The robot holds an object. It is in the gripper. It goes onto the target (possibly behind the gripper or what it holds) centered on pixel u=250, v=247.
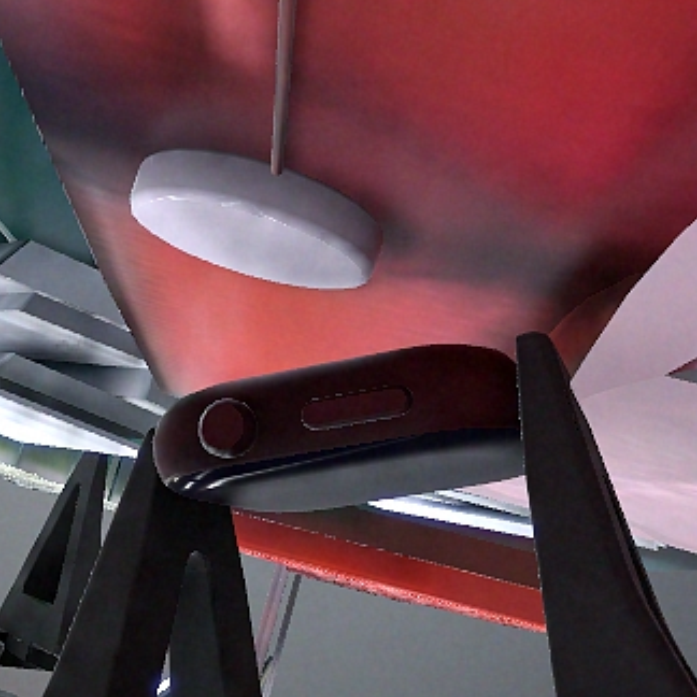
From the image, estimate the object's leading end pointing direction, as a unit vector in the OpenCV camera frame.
[-0.12, -0.97, 0.23]

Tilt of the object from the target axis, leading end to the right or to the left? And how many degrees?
21 degrees left

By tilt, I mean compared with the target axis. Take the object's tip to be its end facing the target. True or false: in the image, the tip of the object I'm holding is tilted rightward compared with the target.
False

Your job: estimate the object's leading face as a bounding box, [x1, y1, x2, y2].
[140, 324, 546, 434]

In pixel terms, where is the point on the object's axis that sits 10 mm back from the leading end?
[369, 469]

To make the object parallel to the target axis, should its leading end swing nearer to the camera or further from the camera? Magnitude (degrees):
5 degrees nearer

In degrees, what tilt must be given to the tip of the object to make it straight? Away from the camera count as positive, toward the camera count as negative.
-5°

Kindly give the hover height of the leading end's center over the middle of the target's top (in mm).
12

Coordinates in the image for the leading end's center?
[360, 388]

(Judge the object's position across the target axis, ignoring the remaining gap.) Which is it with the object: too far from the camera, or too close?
Too far from the camera, 3 mm.

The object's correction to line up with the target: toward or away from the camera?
Toward

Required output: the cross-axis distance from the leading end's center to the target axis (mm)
17
